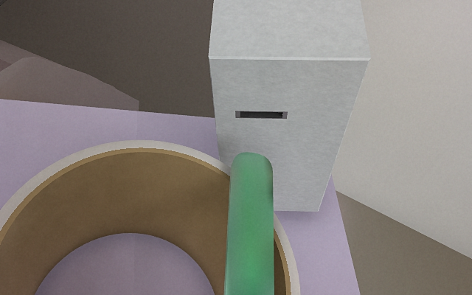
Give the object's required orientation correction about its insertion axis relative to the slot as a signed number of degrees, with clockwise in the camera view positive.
-14.0°
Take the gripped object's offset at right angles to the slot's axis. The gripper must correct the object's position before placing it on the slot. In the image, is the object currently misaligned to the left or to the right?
To the left
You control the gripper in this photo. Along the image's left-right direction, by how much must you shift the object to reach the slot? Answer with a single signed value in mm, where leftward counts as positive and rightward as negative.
-3 mm
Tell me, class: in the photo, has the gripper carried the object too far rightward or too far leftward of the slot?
It has carried it too far leftward.
